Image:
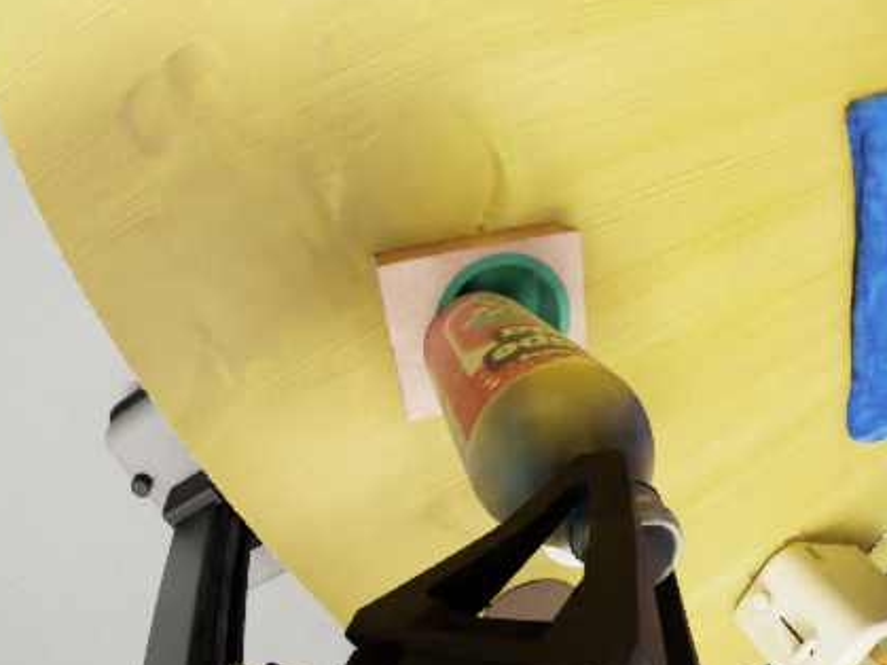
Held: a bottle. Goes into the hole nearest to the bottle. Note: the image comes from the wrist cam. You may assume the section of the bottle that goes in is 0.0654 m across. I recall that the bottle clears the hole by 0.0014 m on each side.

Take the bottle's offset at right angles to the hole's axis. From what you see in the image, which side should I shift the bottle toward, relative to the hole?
The right

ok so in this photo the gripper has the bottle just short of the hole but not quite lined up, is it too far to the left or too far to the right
too far to the left

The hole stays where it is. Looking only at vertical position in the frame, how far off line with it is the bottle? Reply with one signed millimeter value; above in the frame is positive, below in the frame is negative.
-11.5 mm

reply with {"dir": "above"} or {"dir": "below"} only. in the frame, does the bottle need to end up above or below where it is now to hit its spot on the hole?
{"dir": "above"}

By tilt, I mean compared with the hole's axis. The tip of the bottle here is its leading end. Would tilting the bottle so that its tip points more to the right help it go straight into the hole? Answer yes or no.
no

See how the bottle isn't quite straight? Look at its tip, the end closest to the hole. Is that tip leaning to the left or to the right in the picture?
Right

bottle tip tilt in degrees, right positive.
3

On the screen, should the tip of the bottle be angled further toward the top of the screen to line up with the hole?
Yes
